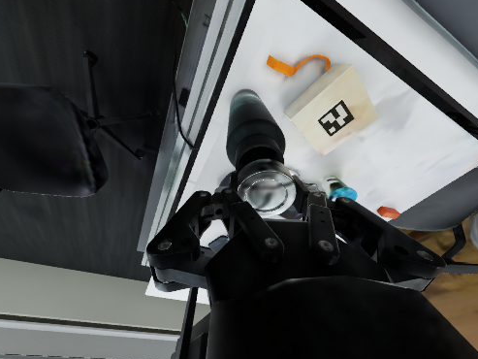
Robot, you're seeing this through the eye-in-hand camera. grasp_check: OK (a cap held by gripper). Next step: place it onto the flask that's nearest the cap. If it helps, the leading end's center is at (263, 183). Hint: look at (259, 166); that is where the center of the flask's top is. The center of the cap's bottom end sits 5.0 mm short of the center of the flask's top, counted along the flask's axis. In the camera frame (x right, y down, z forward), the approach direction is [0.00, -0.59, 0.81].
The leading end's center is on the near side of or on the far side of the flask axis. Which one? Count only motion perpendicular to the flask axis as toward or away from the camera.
Far side
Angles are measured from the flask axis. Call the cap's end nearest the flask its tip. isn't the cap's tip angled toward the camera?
no
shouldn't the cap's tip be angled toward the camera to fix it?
yes
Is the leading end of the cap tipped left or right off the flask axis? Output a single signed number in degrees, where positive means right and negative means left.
0
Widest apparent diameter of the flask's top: 50 px
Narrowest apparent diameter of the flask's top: 41 px
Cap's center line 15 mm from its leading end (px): (265, 192)
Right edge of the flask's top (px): (284, 160)
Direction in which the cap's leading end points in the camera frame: [0.01, -0.54, 0.84]
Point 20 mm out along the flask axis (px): (262, 178)
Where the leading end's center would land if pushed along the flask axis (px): (262, 180)
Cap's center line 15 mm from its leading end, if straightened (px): (265, 192)
